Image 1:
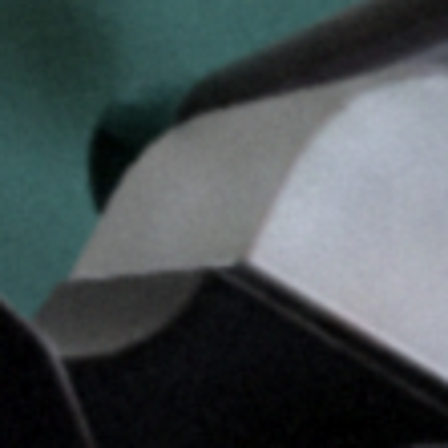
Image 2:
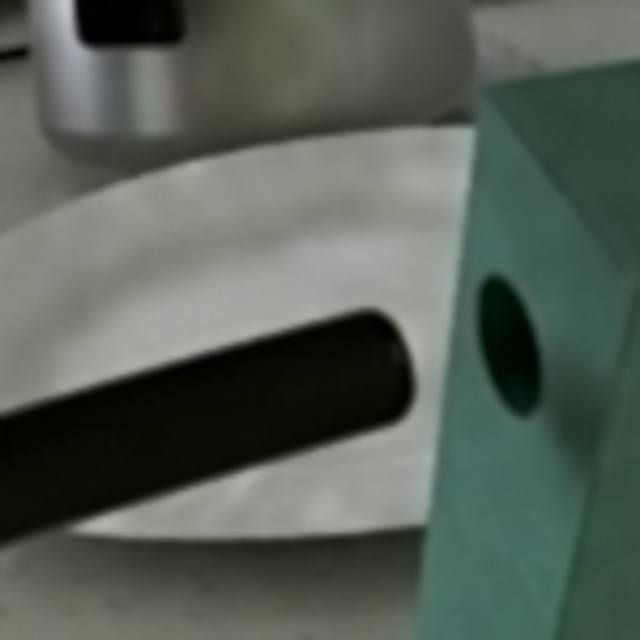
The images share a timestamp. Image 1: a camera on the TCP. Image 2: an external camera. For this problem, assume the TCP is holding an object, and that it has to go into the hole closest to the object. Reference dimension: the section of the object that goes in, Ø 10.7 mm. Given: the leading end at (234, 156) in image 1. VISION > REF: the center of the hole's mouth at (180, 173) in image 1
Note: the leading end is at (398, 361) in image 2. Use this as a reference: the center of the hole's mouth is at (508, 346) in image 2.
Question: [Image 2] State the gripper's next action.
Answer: Shift the object 1 mm toward the bottom of the picture and 2 mm to the far side. Then slide it straight in.
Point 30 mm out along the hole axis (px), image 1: (430, 84)
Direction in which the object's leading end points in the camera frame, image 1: [-0.49, 0.30, 0.82]
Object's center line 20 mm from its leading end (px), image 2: (177, 424)
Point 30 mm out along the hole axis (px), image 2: (186, 432)
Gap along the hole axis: 11 mm
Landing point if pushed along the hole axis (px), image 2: (514, 332)
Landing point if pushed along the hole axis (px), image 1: (151, 185)
